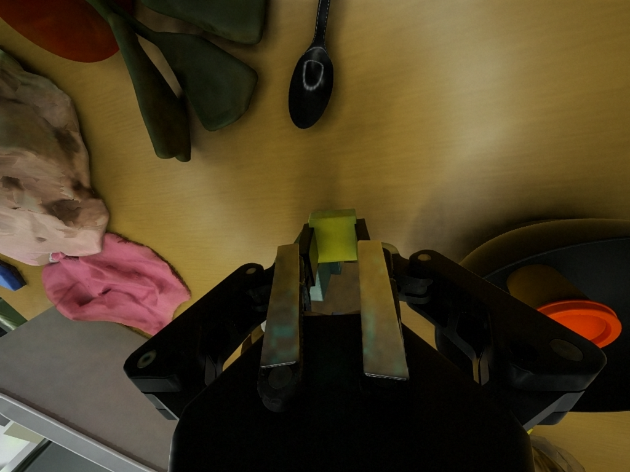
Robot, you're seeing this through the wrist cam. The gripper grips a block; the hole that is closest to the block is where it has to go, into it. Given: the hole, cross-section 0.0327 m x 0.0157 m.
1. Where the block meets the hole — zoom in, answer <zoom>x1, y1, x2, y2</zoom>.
<zoom>260, 150, 460, 350</zoom>
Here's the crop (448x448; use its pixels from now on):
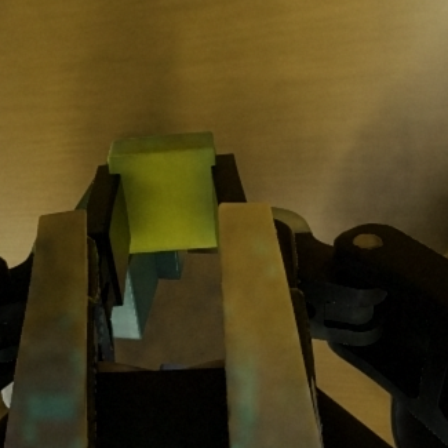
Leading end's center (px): (171, 241)
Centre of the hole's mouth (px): (201, 384)
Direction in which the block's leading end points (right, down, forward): [0.14, 0.87, 0.48]
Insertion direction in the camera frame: [0.16, 0.86, 0.48]
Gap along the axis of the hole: 60.7 mm
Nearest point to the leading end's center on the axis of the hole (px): (183, 245)
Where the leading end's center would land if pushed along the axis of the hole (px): (191, 378)
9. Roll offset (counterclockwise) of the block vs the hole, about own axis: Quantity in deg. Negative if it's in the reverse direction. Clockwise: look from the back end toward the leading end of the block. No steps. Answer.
11
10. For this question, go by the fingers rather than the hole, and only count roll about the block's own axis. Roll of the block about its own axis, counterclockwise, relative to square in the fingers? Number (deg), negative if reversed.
-1
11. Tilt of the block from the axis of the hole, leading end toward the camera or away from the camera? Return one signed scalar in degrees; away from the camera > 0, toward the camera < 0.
-1
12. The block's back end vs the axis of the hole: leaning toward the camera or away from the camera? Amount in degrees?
Away, 1°
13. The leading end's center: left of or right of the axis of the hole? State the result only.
Left
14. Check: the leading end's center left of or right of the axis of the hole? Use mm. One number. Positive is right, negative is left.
-3.3
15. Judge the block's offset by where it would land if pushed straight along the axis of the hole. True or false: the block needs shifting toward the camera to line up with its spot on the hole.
True
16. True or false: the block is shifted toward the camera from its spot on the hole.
False
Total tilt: 1°
